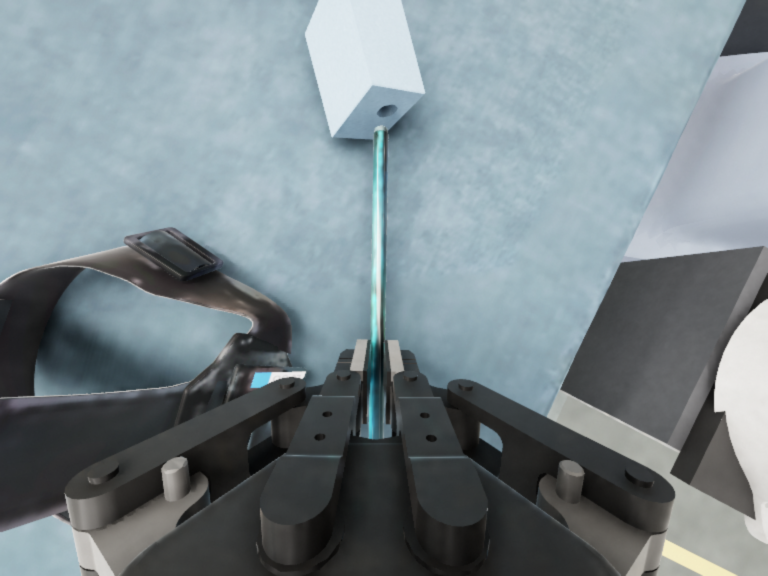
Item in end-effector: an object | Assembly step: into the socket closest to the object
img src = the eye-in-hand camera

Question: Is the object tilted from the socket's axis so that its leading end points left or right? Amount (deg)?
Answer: Right, 15 degrees
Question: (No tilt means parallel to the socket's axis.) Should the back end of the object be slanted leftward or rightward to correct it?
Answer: It should be slanted rightward.
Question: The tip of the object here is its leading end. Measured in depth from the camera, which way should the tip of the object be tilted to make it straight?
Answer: Toward the camera
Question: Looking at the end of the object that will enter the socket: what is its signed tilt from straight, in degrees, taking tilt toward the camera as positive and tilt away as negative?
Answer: -3°
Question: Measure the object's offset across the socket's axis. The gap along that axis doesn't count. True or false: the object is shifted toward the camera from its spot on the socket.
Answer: True
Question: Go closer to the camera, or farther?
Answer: Farther.
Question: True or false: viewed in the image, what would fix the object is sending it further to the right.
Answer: True
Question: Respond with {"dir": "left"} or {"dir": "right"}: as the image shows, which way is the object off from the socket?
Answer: {"dir": "left"}
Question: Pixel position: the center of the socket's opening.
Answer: [387, 111]
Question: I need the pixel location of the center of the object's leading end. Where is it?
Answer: [381, 128]
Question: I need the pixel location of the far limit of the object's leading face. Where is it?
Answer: [382, 131]
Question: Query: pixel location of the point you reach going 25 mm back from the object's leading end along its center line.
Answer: [380, 178]
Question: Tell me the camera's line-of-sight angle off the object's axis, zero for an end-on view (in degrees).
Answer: 63 degrees
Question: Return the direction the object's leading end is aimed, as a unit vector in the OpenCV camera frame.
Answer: [0.02, -1.00, 0.01]
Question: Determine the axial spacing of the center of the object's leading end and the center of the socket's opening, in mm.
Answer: 8.5 mm
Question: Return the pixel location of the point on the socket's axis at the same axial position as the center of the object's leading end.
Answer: [391, 127]
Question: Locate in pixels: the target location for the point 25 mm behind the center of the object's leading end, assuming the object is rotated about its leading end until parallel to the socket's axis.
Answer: [393, 176]
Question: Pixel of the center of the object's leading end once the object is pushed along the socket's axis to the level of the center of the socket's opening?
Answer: [376, 111]
